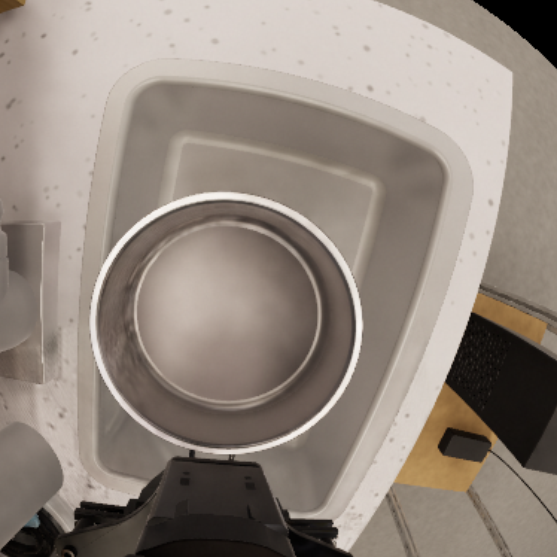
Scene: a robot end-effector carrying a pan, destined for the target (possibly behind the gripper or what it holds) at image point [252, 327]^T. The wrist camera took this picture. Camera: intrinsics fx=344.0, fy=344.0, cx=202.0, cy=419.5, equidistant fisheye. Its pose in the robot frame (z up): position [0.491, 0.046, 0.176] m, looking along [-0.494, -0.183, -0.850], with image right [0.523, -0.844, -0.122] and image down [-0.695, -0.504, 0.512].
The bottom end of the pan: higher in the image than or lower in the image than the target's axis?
Higher
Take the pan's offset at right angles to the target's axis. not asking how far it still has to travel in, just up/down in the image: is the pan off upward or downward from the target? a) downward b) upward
b
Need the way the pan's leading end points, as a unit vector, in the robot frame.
[-0.04, 0.01, -1.00]
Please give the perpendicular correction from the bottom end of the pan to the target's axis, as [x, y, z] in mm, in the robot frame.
[-2.5, -15.2, 0.0]
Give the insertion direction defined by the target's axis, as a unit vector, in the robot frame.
[0.00, 0.00, -1.00]
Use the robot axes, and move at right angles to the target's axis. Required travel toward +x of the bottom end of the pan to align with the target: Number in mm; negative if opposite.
-2.5
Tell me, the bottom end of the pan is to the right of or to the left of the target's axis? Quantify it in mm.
11.6 mm left
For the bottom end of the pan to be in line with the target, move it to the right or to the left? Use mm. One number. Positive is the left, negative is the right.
-11.6
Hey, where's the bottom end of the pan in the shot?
(226, 317)
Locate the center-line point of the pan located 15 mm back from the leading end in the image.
(225, 326)
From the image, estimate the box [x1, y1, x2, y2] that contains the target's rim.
[95, 78, 454, 519]
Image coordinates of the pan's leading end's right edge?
(325, 324)
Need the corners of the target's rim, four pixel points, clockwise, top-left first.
(134, 78), (454, 159), (318, 519), (95, 472)
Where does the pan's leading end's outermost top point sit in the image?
(228, 217)
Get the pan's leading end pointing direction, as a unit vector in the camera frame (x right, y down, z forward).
[0.09, -0.49, 0.87]
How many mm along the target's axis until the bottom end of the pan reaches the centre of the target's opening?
Hard to tell at this size: about 8 to 26 mm. A closer look would settle it.
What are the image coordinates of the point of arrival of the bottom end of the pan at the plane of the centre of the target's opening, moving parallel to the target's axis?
(229, 306)
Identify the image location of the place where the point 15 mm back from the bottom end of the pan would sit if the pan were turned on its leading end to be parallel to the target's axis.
(224, 327)
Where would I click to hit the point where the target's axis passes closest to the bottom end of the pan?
(253, 342)
